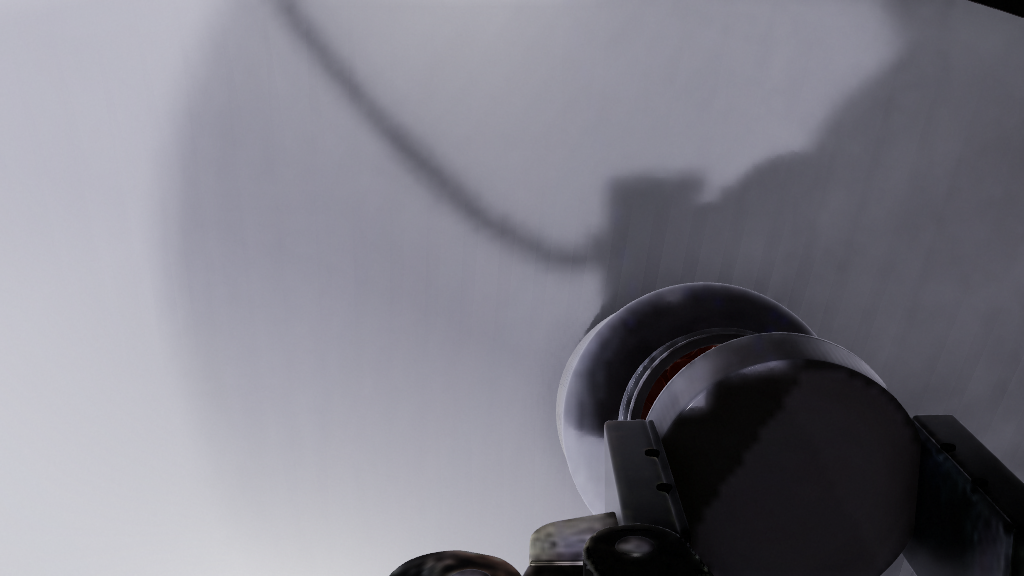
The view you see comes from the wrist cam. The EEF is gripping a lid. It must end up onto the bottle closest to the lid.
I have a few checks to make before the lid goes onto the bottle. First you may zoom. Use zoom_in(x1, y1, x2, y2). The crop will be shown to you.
zoom_in(594, 146, 1024, 576)
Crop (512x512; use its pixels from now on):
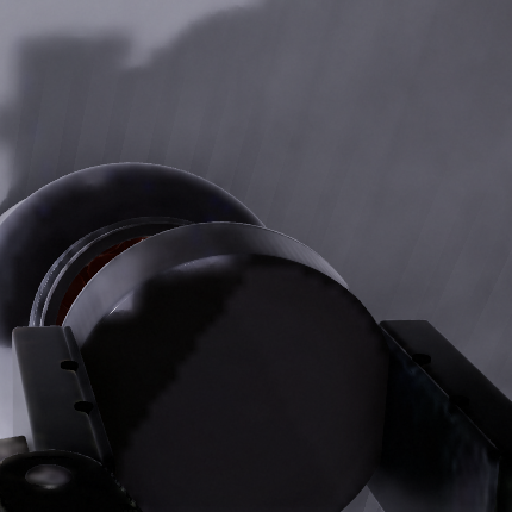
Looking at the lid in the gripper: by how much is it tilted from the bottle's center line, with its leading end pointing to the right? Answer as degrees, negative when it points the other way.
-1
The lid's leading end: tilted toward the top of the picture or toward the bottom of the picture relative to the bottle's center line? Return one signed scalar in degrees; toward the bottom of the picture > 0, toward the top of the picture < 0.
-20
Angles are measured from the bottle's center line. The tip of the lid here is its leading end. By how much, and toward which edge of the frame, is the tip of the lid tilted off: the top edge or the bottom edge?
20° toward the top edge
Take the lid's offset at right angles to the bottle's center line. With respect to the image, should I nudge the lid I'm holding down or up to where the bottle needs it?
up
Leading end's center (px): [209, 371]
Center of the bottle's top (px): [161, 342]
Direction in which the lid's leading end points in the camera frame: [-0.01, -0.28, 0.96]
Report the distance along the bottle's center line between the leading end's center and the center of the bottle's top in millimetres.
Unclear when looking along the axis: about 10 to 31 mm. A look from the side would settle it.
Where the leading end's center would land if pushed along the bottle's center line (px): [172, 356]
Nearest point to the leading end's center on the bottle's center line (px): [197, 354]
